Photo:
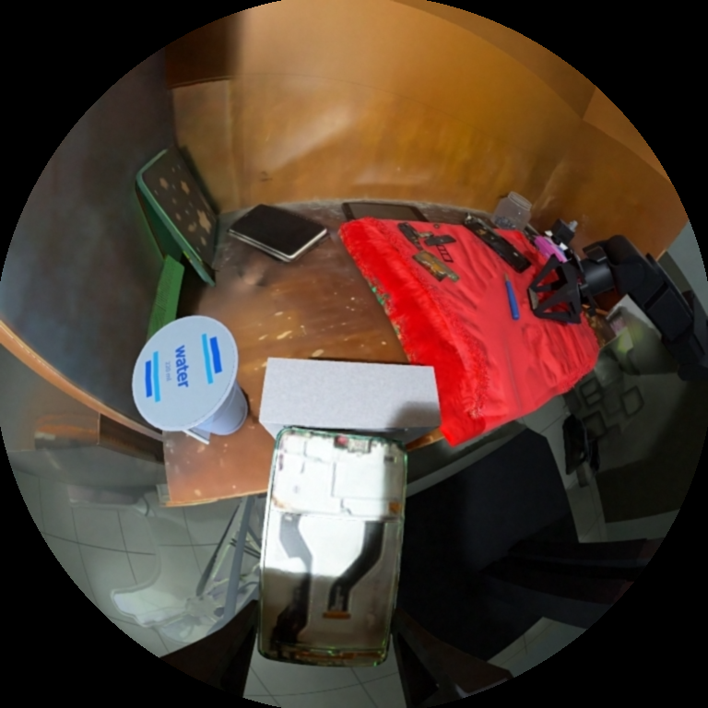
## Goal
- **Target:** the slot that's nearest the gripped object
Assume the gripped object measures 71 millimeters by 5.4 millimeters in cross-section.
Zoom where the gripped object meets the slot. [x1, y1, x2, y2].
[170, 388, 490, 708]
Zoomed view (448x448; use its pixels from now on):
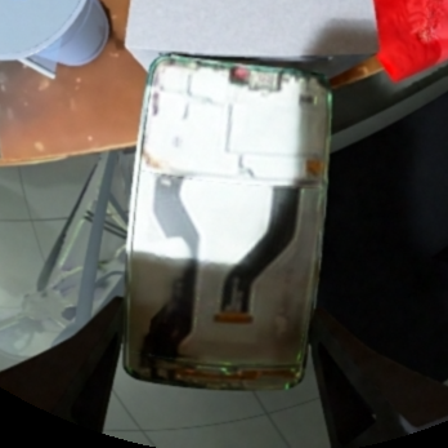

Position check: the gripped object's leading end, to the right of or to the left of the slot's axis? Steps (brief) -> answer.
Leading end at (242, 65), slot at (247, 58)
Gap along the axis ≈ 4.0 mm
Pushed straight in, it lands at (242, 54)
Its miss has a component of 4.4 px to the left
Scale that way ≈ 2.5 px/mm
Offset = 4.4 / 2.5 = 1.8 mm
Final answer: Left

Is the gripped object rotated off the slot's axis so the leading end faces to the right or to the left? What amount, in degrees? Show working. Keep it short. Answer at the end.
Leading end at (242, 65)
50 mm back along its center line: (230, 192)
If it were straight, that would be at (243, 193)
The difference has a component of 12.6 px to the left
At about 2.77 px/mm, that's 12.6 / 2.77 = 4.5 mm
Its tail end leans asin(4.5 / 50) = 5° that way, so its leading end points to the right
Final answer: Right, 5 deg

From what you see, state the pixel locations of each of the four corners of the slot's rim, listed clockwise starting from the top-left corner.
(158, 52), (333, 57), (328, 60), (160, 56)

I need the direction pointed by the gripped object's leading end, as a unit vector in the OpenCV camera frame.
[0.08, -0.86, 0.50]

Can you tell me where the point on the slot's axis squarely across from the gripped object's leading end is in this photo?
(247, 68)
